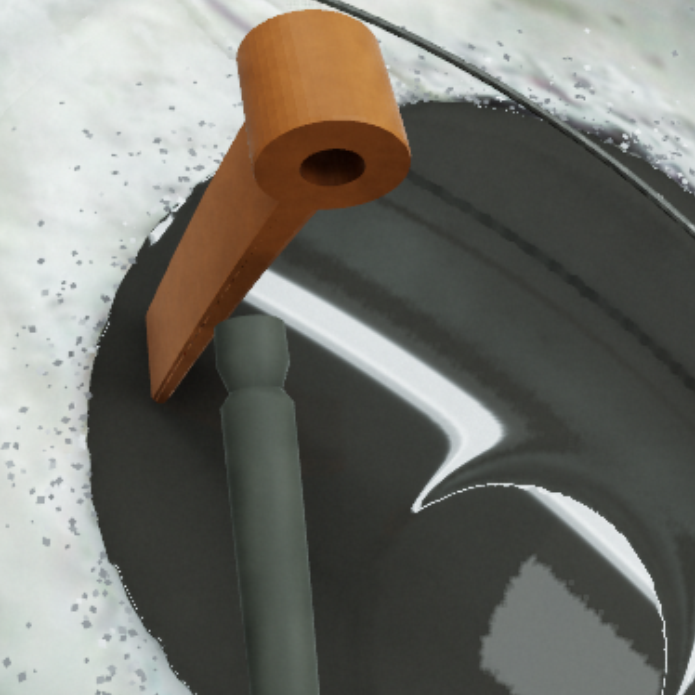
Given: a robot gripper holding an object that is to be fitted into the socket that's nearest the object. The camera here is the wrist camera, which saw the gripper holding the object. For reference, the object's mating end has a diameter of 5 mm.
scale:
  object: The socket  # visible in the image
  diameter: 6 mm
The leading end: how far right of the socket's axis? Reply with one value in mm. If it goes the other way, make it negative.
-8.2

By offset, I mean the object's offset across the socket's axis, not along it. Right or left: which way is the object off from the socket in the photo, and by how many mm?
Left, 8.2 mm

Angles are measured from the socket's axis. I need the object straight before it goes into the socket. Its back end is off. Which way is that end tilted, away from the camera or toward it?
Away from the camera.

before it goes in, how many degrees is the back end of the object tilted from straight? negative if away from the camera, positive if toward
-10°

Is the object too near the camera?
Yes

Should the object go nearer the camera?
No

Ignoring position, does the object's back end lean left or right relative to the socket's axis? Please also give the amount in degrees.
Left, 1°
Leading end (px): [249, 325]
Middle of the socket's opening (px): [332, 168]
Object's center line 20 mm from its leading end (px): [276, 602]
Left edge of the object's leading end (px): [213, 330]
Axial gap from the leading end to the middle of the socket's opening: 22.2 mm
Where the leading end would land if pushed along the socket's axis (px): [223, 112]
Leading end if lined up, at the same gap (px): [366, 365]
